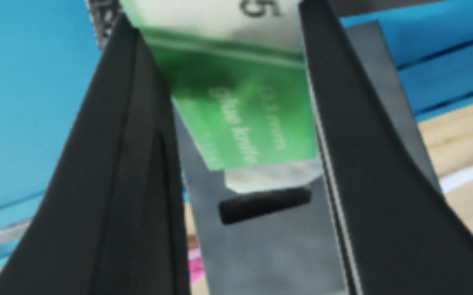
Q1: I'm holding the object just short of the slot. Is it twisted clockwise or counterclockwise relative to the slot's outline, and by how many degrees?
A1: Clockwise, 7 degrees.
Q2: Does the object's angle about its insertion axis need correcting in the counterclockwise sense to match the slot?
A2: Yes.
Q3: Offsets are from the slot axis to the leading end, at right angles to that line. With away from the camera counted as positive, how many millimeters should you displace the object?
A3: 6.4 mm
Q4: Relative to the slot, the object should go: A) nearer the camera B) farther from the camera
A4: B
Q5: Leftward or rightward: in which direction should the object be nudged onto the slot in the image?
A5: Leftward
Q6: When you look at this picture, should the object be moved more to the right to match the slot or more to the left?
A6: left
